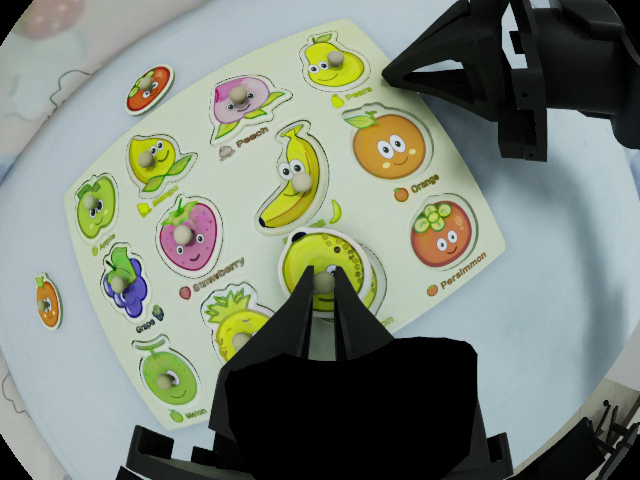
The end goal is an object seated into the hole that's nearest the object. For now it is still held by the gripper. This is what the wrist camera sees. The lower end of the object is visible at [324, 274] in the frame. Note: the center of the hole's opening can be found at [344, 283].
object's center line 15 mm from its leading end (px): [324, 284]
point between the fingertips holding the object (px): [324, 274]
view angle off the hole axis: 9 degrees
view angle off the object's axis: 20 degrees
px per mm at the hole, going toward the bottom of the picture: 1.7

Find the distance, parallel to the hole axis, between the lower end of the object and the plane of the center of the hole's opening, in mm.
Can't tell exactly from nearly end-on: probably 4 to 20 mm. A side view would settle it.
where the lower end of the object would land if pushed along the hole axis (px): [324, 272]
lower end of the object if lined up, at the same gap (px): [346, 285]

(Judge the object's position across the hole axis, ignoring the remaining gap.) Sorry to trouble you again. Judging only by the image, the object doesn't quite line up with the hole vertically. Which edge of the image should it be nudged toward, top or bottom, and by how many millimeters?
Bottom, 6 mm

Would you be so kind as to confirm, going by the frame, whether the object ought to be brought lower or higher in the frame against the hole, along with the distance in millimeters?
Lower, 6 mm

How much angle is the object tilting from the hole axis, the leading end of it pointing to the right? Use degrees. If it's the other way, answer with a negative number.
2

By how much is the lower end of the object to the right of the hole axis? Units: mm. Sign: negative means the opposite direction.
-12

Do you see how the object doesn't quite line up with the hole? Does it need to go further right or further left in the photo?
It needs to go further right.

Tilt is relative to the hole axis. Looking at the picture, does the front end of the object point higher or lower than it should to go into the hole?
higher

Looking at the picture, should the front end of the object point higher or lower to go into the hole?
lower
